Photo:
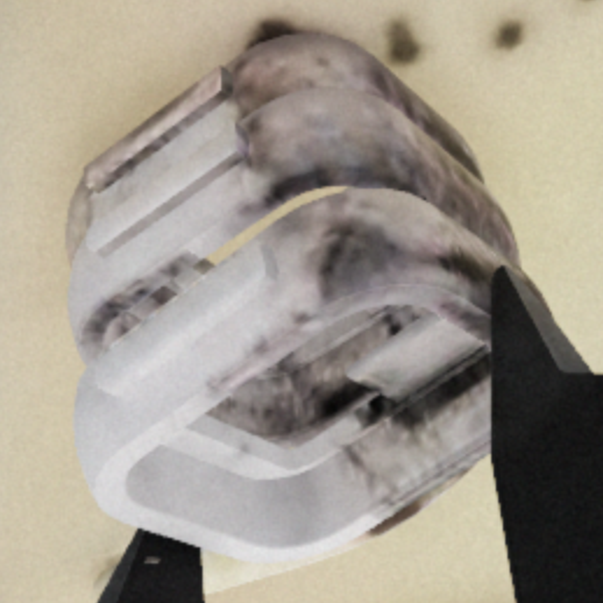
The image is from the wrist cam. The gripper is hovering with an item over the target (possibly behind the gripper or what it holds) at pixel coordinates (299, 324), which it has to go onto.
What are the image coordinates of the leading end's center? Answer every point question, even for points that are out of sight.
[310, 351]
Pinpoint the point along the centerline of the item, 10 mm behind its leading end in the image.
[332, 427]
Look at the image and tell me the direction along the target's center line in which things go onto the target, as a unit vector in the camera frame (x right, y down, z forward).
[-0.09, -0.61, 0.79]
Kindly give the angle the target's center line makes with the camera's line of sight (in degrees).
52.2
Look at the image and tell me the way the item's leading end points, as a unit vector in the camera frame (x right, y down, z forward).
[-0.22, -0.63, 0.74]
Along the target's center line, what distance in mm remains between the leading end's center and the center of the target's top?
3.9 mm
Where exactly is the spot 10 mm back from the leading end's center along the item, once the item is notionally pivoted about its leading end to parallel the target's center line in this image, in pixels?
[321, 426]
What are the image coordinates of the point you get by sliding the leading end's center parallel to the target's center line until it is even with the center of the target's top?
[307, 324]
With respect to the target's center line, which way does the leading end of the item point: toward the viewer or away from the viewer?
Toward
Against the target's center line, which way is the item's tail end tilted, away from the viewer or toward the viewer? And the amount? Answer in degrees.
3.2° away
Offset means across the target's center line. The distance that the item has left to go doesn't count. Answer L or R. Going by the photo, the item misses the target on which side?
R
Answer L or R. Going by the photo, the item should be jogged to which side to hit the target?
L
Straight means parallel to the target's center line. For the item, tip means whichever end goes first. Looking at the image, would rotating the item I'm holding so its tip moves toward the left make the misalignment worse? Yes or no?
Yes
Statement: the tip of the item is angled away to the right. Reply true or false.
false
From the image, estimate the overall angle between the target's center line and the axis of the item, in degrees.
7.6
